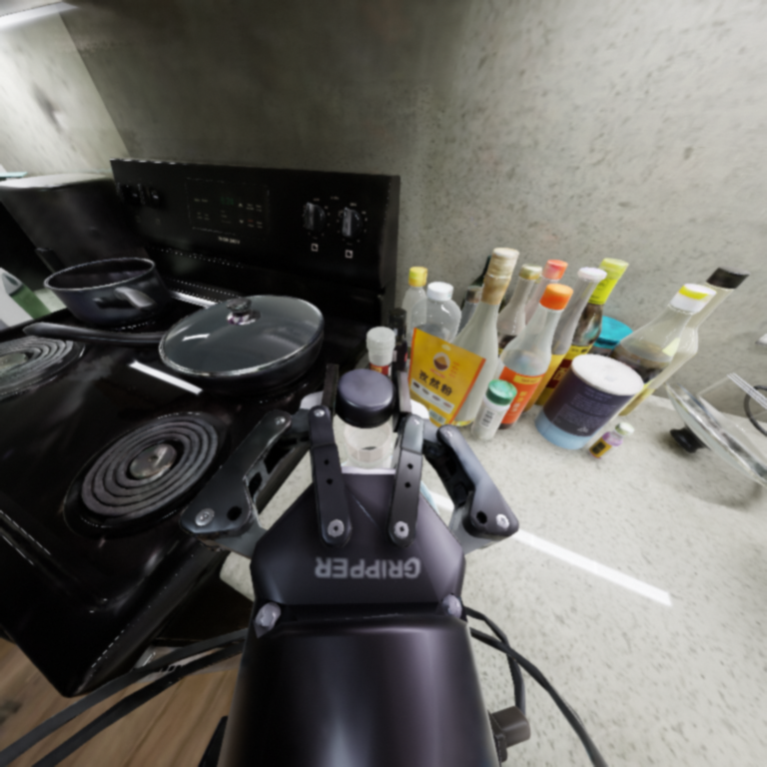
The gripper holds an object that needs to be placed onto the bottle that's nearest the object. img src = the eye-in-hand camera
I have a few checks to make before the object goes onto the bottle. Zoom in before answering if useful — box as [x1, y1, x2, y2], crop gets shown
[310, 350, 430, 470]
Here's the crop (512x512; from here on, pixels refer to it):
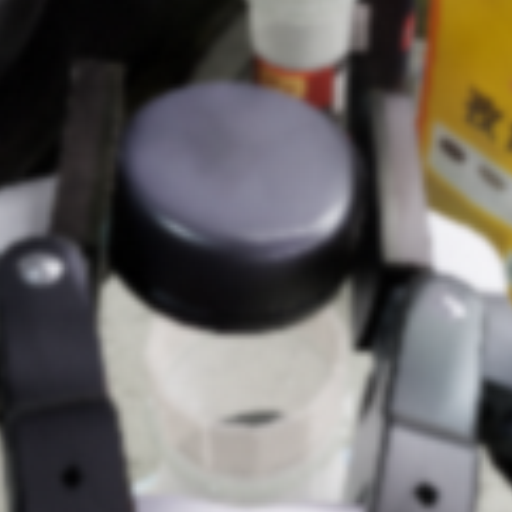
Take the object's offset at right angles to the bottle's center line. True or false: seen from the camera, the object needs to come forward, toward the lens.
True
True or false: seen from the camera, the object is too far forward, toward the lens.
False
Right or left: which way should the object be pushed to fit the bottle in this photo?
It should be pushed to the right.
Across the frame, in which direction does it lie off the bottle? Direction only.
left
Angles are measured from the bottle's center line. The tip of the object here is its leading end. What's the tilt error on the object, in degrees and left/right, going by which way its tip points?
9° left
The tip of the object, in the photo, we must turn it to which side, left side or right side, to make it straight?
right
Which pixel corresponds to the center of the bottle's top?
(247, 344)
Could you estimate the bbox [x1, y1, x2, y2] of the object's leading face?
[101, 150, 352, 336]
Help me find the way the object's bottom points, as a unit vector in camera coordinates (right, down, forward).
[-0.18, 0.73, 0.65]
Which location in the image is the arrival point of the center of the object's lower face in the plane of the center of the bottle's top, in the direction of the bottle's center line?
(233, 325)
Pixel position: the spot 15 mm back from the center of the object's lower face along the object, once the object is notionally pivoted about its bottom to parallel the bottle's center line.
(226, 170)
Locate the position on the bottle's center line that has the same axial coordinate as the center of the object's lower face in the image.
(244, 255)
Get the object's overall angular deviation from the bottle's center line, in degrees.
9°
